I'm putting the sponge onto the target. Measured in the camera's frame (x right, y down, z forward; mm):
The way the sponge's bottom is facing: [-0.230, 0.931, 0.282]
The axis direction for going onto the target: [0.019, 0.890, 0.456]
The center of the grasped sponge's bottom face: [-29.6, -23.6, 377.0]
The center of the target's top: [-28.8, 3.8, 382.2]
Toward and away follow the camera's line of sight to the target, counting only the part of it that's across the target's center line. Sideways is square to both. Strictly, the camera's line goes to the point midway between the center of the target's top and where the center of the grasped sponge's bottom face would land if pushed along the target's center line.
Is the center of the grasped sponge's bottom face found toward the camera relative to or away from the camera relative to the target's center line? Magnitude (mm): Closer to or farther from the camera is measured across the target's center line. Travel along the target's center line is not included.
away, 7.9 mm

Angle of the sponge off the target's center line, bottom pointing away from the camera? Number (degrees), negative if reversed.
-9

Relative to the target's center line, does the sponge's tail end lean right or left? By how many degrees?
right, 15 degrees
